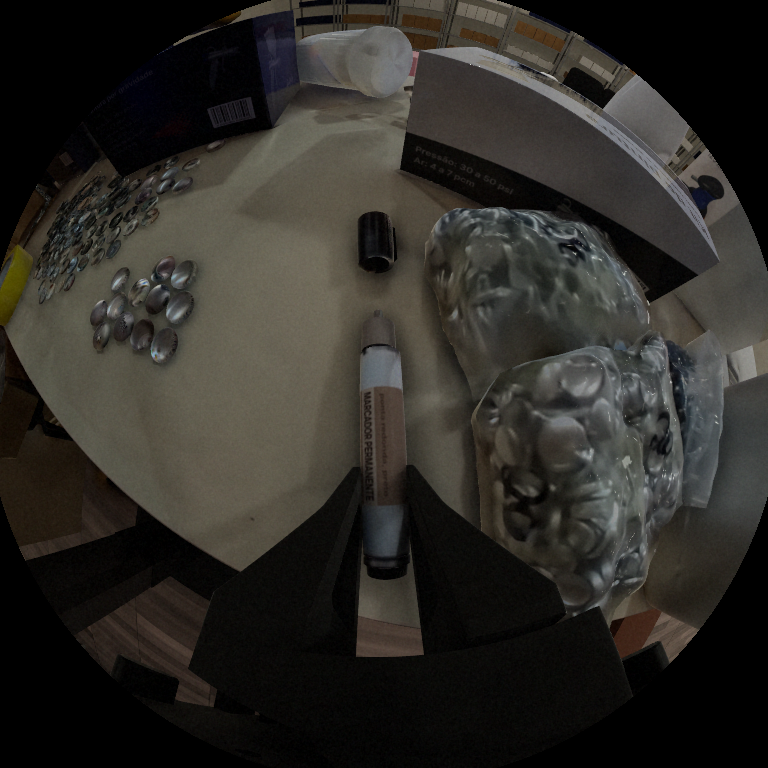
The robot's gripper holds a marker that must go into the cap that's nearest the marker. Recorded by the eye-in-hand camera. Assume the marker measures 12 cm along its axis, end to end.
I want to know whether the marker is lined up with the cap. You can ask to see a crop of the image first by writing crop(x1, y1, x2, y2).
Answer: crop(290, 220, 450, 380)
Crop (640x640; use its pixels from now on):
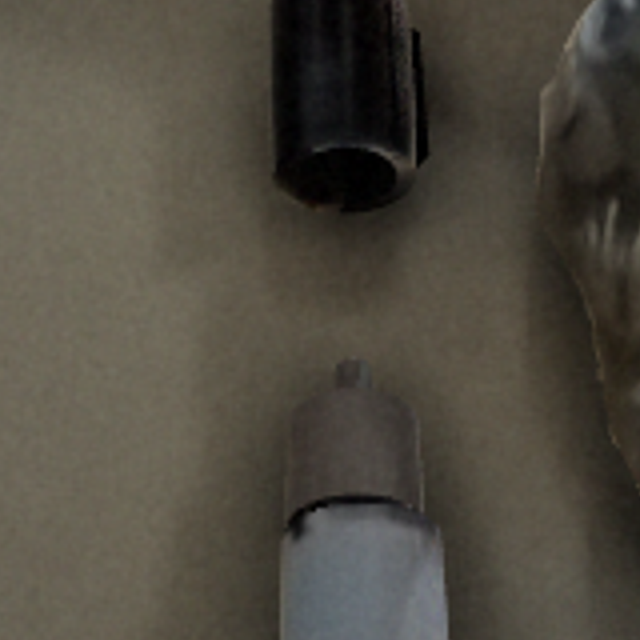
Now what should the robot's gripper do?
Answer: Swing the marker's rear end 10° further from the camera, pivoting on its leading end. Move the marker 3 mm nearer to the camera. Then guide it straight in.
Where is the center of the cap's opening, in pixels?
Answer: (344, 177)
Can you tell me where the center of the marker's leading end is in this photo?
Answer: (351, 361)
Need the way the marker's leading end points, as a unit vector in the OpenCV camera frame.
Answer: [-0.03, -0.94, 0.35]
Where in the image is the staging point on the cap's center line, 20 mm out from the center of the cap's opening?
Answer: (348, 307)
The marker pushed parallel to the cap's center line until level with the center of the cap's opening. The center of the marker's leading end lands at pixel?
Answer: (346, 188)
